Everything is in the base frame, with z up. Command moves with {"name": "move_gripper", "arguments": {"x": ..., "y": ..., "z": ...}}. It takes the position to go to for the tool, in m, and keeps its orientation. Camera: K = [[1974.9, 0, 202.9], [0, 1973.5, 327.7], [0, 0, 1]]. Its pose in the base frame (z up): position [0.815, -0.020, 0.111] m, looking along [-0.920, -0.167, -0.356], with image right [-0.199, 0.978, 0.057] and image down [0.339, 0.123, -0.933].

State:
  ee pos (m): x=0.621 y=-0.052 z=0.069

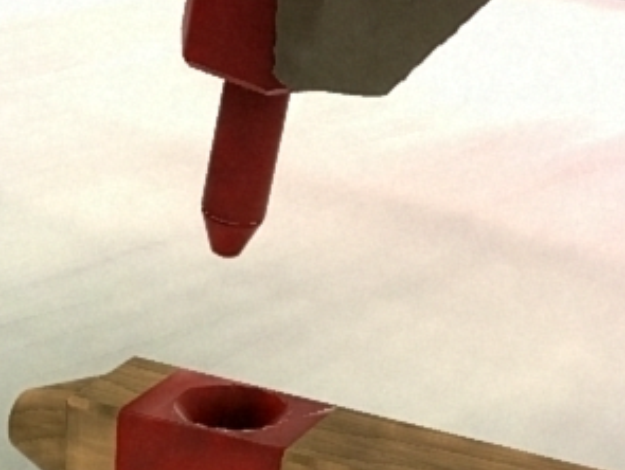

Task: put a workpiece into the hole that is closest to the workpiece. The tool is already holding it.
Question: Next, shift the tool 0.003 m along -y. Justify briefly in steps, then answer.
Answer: Now at x=0.621 y=-0.052 z=0.069
Move by x=0.000 y=-0.003 z=0.000
x: 0.621 + 0.000 = 0.621
y: -0.052 - 0.003 = -0.055
z: 0.069 + 0.000 = 0.069
=> {"name": "move_gripper", "arguments": {"x": 0.621, "y": -0.055, "z": 0.069}}
